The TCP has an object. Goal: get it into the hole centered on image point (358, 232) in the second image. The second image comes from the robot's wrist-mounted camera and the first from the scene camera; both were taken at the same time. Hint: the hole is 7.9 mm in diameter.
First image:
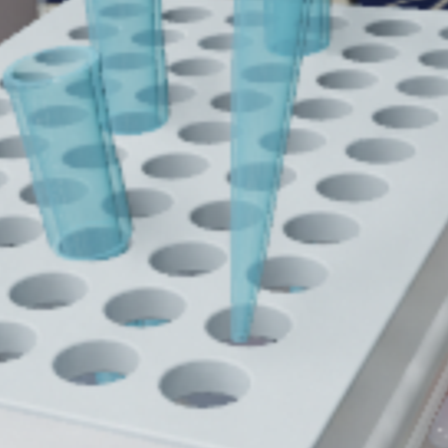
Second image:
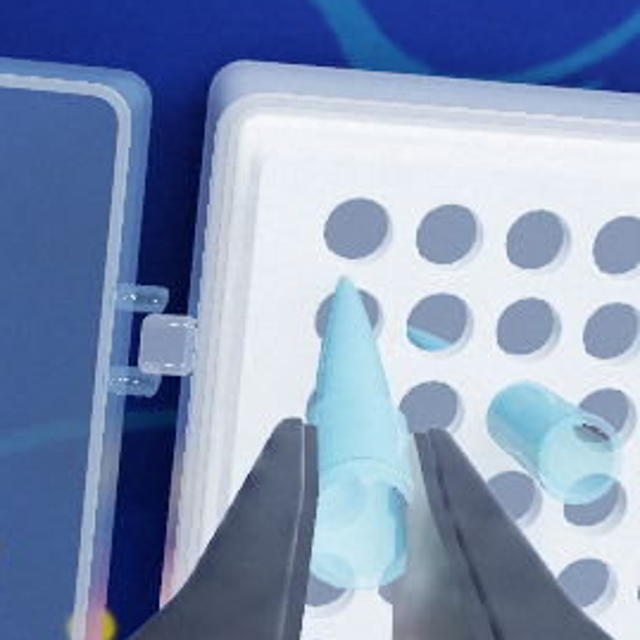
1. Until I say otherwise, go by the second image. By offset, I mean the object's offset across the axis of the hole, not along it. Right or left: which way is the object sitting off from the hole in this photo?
left

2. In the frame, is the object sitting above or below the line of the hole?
Below

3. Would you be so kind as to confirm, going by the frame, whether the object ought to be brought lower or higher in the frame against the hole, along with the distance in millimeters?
Higher, 5.2 mm

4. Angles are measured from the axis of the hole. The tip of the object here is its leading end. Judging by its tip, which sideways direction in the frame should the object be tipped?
Left

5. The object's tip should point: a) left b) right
a
